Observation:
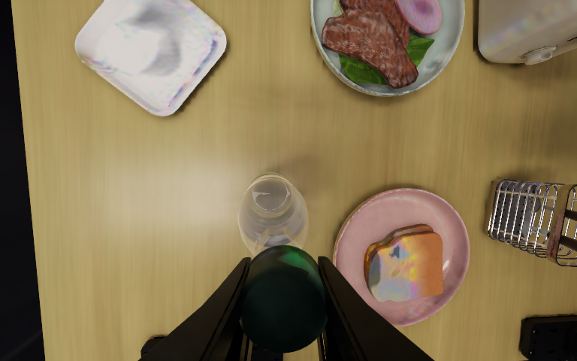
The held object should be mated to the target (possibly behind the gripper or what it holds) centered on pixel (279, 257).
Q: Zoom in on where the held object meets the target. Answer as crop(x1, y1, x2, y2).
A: crop(230, 191, 400, 361)
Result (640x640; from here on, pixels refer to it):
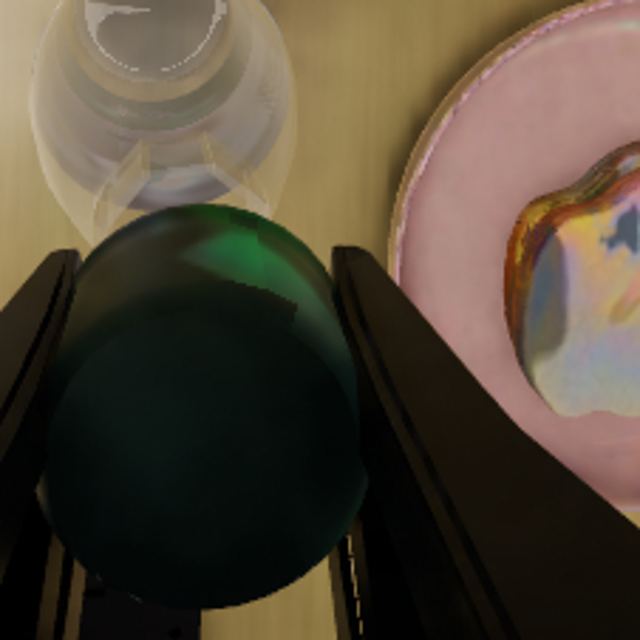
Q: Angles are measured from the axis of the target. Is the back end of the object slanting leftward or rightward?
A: It slants leftward.
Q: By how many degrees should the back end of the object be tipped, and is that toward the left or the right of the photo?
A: 4°, toward the right.
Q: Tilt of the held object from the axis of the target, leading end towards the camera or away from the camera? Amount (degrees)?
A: 2° away
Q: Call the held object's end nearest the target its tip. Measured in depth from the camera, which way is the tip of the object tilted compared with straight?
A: Away from the camera
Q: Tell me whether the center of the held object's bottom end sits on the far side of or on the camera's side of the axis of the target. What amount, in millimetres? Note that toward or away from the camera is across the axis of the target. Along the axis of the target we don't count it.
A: 0.0 mm
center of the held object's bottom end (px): (201, 348)
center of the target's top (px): (185, 249)
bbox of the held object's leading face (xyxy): [52, 204, 348, 489]
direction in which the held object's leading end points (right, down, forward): [-0.04, -0.07, 1.00]
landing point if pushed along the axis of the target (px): (186, 248)
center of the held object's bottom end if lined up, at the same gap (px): (200, 349)
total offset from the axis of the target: 0.1 mm
